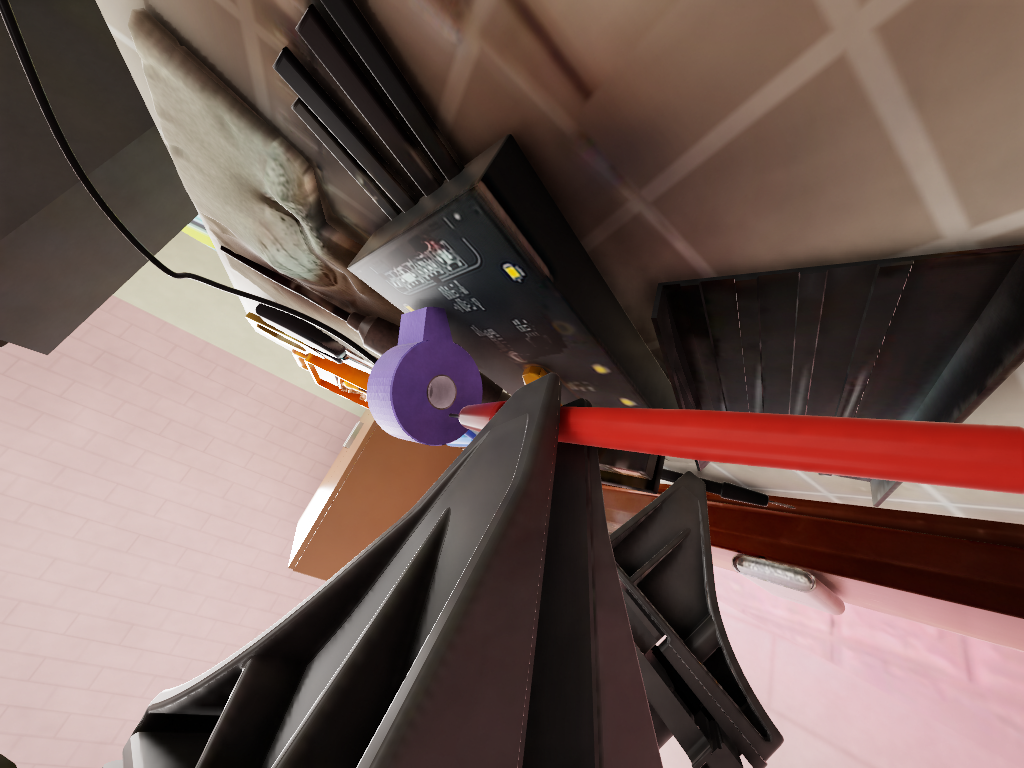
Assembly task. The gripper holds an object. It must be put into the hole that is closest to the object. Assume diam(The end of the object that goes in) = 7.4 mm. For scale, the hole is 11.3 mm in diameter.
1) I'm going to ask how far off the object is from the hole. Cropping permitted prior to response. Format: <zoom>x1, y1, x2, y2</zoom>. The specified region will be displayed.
<zoom>380, 330, 530, 480</zoom>
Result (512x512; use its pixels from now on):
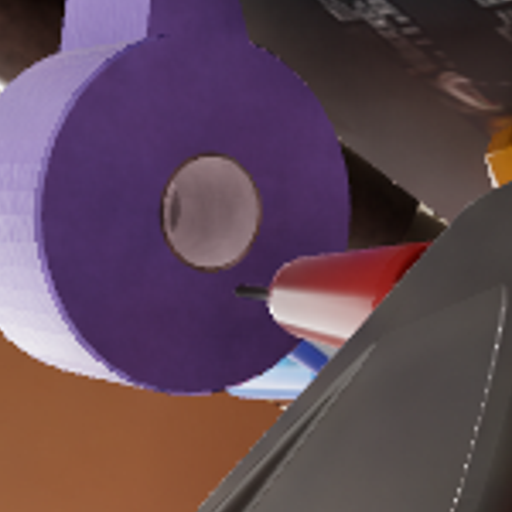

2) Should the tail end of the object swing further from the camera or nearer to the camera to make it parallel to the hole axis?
Further

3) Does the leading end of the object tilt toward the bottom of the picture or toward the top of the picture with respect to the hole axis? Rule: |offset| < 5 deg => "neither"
neither

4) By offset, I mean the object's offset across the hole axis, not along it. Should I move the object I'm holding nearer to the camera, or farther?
I should move it nearer.

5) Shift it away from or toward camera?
Toward
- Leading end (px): [234, 291]
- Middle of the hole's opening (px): [212, 212]
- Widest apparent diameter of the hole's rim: 111 px
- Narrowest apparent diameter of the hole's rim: 94 px
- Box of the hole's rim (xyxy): [163, 156, 258, 267]
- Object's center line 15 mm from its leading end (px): [307, 296]
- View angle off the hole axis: 33 deg
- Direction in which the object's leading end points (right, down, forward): [-0.60, 0.04, 0.80]
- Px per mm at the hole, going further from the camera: 8.3
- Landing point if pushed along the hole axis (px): [224, 290]
